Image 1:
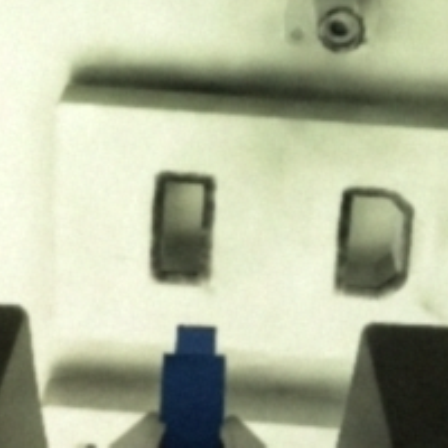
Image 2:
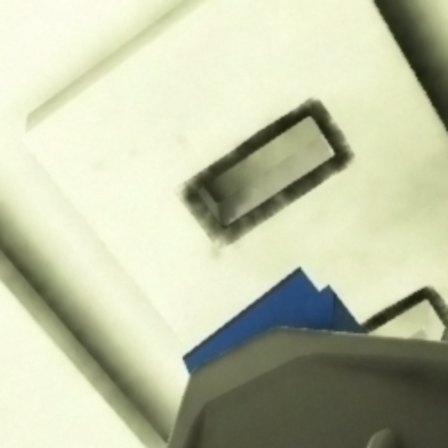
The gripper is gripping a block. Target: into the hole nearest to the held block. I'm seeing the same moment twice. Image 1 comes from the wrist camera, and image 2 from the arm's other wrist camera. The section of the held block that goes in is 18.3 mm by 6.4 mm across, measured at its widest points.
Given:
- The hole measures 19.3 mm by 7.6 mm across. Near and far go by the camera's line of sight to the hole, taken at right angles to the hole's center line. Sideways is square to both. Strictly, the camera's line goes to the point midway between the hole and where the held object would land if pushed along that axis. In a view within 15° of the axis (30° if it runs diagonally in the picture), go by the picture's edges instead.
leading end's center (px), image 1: (196, 378)
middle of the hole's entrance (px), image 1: (182, 229)
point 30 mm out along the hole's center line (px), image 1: (171, 326)
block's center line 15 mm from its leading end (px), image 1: (192, 436)
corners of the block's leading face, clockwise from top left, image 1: (177, 324), (216, 326), (214, 432), (175, 431)
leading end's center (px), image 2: (254, 329)
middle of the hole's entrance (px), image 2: (265, 174)
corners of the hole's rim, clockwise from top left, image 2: (195, 191), (310, 114), (337, 156), (223, 230)
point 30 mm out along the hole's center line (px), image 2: (301, 263)
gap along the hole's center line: 29.7 mm
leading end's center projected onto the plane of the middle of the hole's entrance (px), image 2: (227, 233)
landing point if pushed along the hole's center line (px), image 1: (202, 275)
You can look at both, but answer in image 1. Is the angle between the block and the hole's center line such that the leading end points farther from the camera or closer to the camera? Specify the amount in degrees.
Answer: farther, 6.9°
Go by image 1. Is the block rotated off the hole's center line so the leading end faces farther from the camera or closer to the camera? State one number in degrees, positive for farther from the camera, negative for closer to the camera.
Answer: 6.9
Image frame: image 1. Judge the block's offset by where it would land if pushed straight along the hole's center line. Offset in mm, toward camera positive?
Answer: -9.4 mm
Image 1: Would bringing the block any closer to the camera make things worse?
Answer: No
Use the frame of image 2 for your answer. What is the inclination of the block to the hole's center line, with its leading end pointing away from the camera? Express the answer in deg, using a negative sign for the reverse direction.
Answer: 1.9
